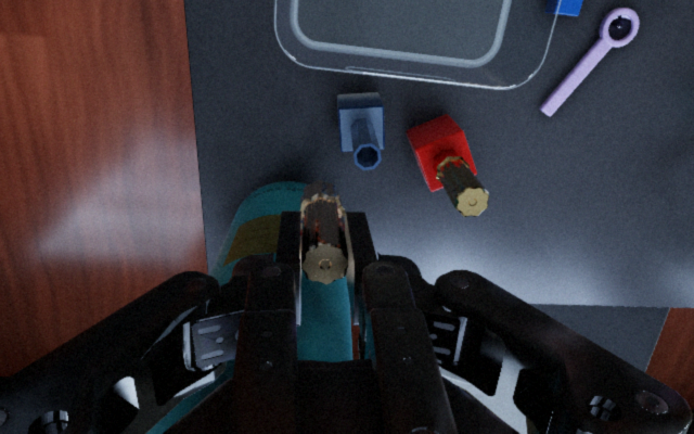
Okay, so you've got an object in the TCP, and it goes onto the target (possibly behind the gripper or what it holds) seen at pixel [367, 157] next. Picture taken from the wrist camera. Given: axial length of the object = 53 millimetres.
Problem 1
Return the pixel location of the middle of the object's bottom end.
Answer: (320, 198)
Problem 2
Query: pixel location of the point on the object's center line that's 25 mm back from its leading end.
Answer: (322, 225)
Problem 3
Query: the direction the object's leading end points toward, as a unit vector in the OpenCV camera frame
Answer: [-0.08, -0.43, 0.90]
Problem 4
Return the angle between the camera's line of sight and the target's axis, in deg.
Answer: 18 deg
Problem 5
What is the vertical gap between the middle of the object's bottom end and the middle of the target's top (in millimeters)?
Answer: 28.9 mm
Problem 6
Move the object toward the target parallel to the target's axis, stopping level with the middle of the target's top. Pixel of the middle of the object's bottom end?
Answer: (322, 174)
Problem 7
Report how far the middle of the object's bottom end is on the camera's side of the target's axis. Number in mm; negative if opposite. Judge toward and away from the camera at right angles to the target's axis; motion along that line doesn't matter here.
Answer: -7.5
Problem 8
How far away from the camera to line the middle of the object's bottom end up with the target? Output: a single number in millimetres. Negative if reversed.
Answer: -7.5
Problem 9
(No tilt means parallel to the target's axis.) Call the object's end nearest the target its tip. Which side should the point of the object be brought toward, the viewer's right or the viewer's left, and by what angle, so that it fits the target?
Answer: The viewer's right, 3°
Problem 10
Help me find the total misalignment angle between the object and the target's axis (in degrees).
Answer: 3 deg
